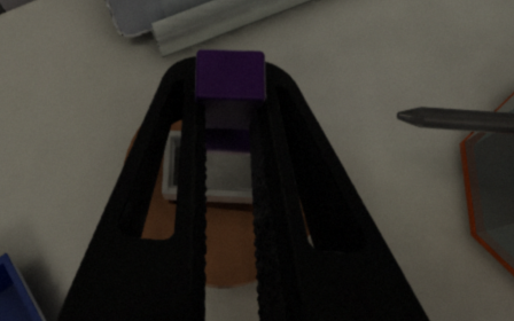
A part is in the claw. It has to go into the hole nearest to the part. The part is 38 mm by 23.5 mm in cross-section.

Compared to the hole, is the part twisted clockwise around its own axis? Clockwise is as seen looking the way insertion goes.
no
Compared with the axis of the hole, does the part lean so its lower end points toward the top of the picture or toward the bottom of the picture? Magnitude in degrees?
up, 3°
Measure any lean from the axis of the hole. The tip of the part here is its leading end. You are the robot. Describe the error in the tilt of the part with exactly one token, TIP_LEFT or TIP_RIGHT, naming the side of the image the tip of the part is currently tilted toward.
TIP_LEFT
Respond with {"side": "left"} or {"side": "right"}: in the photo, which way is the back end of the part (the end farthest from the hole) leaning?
{"side": "right"}
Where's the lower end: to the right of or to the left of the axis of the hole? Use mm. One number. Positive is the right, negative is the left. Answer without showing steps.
-2
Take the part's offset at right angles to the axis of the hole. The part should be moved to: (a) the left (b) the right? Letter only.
b
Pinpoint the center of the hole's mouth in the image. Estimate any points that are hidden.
(220, 177)
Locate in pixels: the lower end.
(215, 171)
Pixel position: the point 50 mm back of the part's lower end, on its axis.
(219, 140)
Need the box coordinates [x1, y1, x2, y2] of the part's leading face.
[164, 140, 265, 204]
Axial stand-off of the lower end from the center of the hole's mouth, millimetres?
Can't tell exactly when looking along the axis: roughly 4 to 27 mm. A side view would settle it.
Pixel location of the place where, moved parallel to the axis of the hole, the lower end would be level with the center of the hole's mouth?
(215, 175)
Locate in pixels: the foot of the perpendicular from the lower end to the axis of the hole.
(220, 173)
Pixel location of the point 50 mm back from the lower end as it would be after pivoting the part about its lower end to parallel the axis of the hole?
(213, 132)
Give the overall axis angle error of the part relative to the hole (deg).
3°
